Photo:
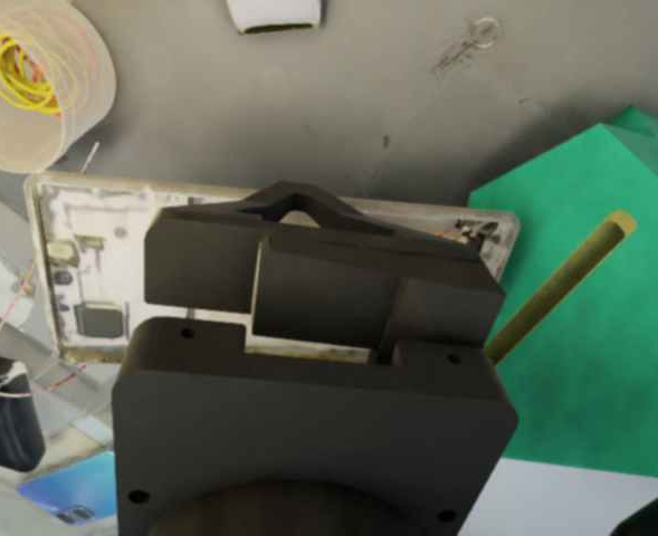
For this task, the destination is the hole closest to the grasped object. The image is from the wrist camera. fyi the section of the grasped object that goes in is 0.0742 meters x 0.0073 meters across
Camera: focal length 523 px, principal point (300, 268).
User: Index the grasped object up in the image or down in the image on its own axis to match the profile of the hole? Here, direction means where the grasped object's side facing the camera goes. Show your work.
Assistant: Across its leading end, its midline runs from (461, 366) to (520, 218)
Matched to the hole, that would run from (456, 353) to (530, 231)
So it's rolled about 13° up in the image
Answer: down

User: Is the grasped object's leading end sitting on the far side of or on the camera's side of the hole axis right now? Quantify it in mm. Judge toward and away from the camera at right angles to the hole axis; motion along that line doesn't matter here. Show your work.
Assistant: Leading end at (488, 299), hole at (542, 302)
Gap along the axis ≈ 7.9 mm
Pushed straight in, it lands at (504, 301)
Its miss has a component of 37.3 px away from the camera
Scale that way ≈ 2.04 px/mm
Offset = 37.3 / 2.04 = 18.3 mm
Answer: far side, 18.3 mm

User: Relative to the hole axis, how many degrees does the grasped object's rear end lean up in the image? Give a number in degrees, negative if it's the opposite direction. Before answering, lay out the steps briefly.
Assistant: Leading end at (488, 299)
50 mm back along its center line: (363, 292)
If it were straight, that would be at (375, 289)
The difference has a component of 4.5 px down in the image
At about 2.77 px/mm, that's 4.5 / 2.77 = 1.6 mm
Its rear end leans asin(1.6 / 50) = 2° that way, so its leading end points up in the image
Answer: -2

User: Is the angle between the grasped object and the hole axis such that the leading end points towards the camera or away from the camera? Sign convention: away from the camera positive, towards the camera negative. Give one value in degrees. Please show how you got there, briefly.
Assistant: Leading end at (488, 299)
50 mm back along its center line: (363, 292)
If it were straight, that would be at (375, 289)
The difference has a component of 15.3 px away from the camera
At about 1.37 px/mm, that's 15.3 / 1.37 = 11.2 mm
Its rear end leans asin(11.2 / 50) = 13° that way, so its leading end points towards the camera
Answer: -13
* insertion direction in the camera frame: [0.92, 0.09, 0.37]
